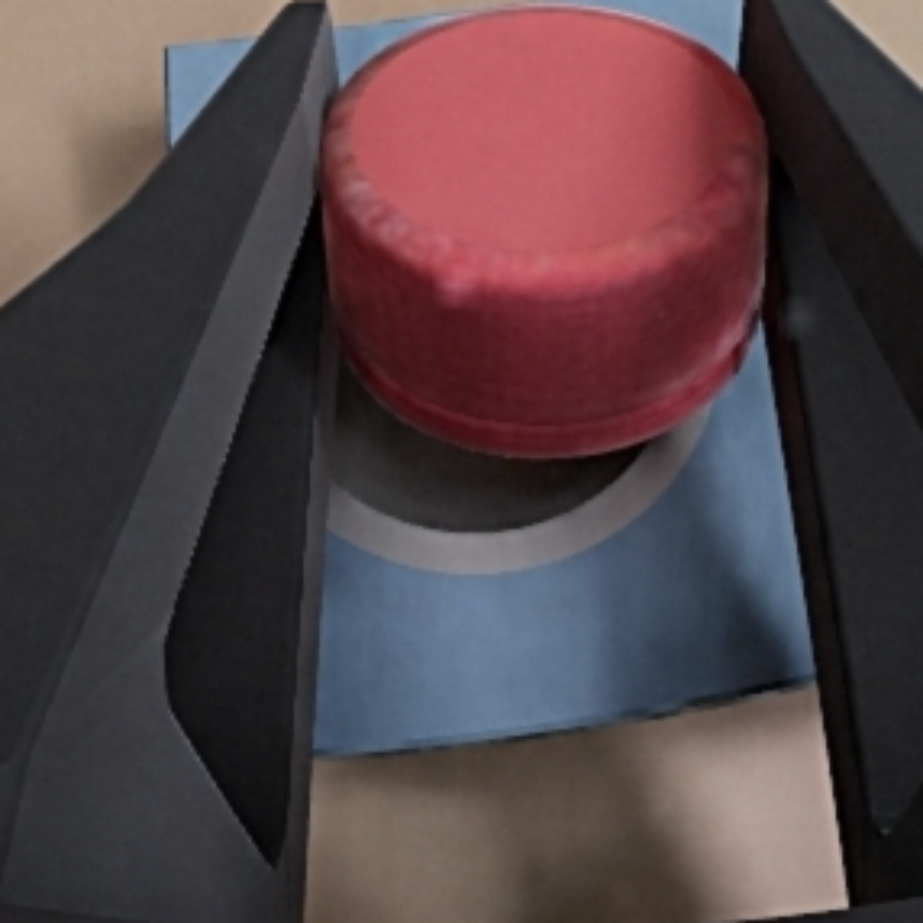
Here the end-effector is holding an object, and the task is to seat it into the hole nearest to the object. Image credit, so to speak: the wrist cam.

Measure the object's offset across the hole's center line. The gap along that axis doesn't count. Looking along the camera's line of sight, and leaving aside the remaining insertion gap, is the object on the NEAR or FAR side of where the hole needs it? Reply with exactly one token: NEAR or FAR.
NEAR
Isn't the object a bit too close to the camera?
Yes
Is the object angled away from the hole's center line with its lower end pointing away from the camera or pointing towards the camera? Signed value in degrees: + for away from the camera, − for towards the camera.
-25.6
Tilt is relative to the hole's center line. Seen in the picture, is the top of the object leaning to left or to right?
right
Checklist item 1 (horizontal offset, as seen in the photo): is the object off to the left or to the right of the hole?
Right
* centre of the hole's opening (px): (474, 339)
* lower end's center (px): (547, 298)
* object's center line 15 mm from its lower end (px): (543, 153)
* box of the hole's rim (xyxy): [272, 160, 677, 533]
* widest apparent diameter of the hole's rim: 407 px
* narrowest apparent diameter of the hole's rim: 372 px
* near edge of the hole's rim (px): (500, 532)
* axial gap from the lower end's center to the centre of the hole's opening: 12.1 mm
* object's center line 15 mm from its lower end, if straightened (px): (542, 230)
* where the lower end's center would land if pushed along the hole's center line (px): (550, 343)
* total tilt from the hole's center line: 25.8°
